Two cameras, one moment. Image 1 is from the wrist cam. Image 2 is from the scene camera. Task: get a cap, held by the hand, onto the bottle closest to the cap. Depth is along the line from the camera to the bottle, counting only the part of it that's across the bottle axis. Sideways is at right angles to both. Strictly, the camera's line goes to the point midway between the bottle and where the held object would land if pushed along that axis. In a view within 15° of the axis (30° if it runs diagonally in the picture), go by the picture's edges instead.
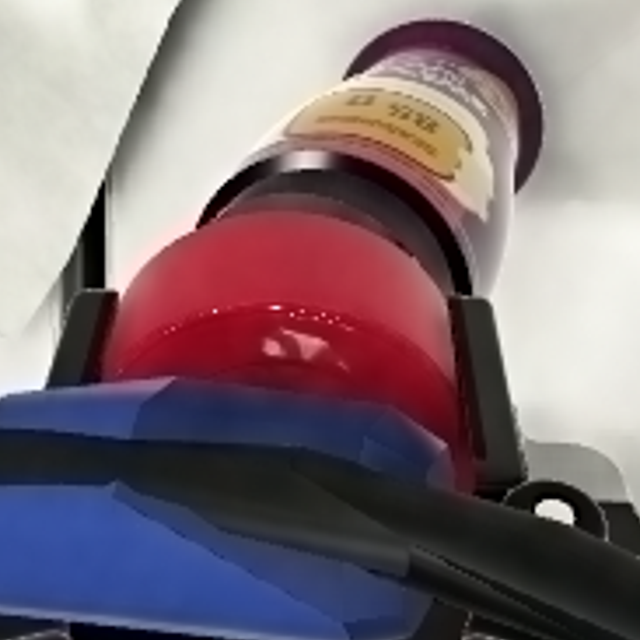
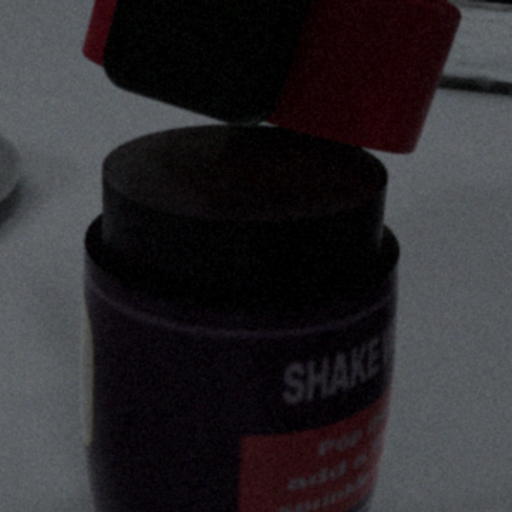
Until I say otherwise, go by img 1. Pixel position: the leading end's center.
(284, 355)

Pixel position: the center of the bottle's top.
(305, 323)

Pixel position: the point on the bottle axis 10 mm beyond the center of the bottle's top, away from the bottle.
(285, 354)

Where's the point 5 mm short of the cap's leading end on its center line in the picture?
(283, 378)

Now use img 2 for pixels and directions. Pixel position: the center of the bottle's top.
(243, 167)

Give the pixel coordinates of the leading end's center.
(247, 101)

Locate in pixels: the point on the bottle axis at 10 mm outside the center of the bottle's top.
(246, 101)

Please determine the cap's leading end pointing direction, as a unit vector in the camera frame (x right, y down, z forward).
[-0.27, 0.92, 0.27]

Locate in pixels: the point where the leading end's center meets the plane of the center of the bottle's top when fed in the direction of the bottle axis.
(244, 167)

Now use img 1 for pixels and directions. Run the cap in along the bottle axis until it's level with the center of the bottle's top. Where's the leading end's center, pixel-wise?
(305, 324)

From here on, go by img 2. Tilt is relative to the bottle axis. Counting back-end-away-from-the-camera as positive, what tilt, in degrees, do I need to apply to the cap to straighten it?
-12 degrees

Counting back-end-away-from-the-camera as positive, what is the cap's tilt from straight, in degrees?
12 degrees

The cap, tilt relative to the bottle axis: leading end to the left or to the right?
Left

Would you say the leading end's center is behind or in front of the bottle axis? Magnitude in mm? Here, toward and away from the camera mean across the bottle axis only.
0.0 mm

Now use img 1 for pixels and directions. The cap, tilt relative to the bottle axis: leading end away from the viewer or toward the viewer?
Toward

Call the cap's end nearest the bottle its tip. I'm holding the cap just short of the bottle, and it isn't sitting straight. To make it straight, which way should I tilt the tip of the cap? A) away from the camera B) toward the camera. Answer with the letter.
A
